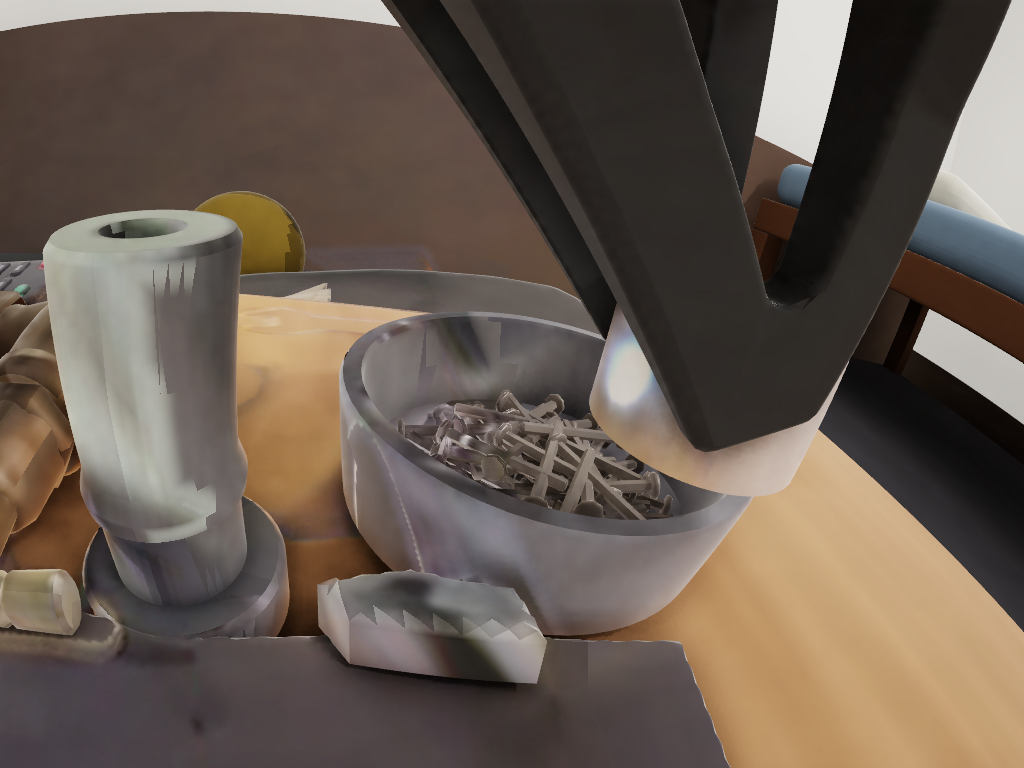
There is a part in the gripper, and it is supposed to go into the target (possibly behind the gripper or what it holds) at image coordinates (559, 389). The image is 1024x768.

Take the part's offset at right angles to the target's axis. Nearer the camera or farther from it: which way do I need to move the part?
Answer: Farther from it.
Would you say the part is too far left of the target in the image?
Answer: No
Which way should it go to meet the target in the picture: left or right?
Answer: Left
